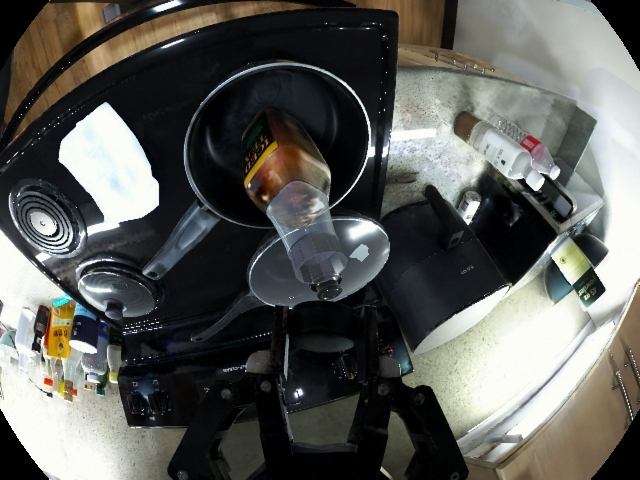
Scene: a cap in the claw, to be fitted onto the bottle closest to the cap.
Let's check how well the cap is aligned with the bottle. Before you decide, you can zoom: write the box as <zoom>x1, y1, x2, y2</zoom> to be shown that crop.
<zoom>260, 220, 400, 360</zoom>
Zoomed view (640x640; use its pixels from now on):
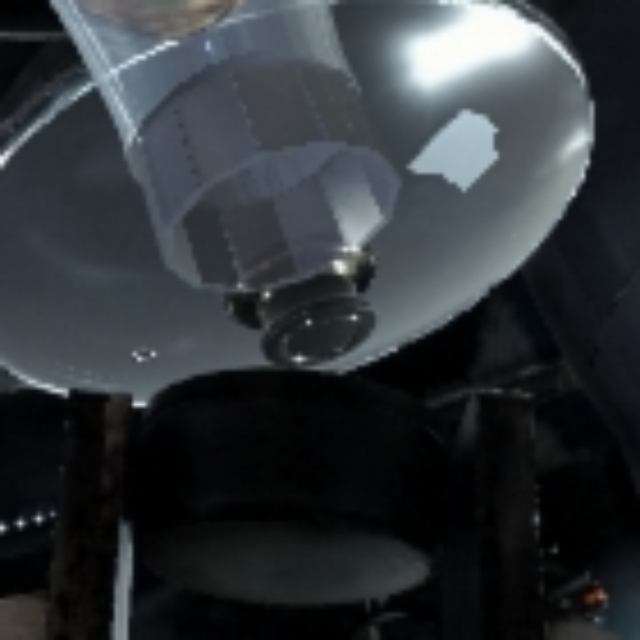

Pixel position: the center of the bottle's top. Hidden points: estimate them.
(283,222)

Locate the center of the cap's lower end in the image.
(297,427)

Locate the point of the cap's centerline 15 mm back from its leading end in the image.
(291,535)

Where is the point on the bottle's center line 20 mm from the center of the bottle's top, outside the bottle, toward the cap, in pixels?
(329,345)

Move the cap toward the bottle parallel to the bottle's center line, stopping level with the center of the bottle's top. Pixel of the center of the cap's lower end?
(239,257)

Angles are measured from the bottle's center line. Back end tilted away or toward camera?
toward

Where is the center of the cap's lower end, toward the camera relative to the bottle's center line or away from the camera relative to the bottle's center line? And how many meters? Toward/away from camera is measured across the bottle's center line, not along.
Away, 0.0047 m

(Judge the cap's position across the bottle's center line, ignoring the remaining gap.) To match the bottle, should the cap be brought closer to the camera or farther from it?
Closer

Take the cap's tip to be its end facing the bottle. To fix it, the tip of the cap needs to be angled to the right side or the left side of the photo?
It needs to be angled to the left side.

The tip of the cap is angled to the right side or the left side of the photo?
It is angled to the right side.
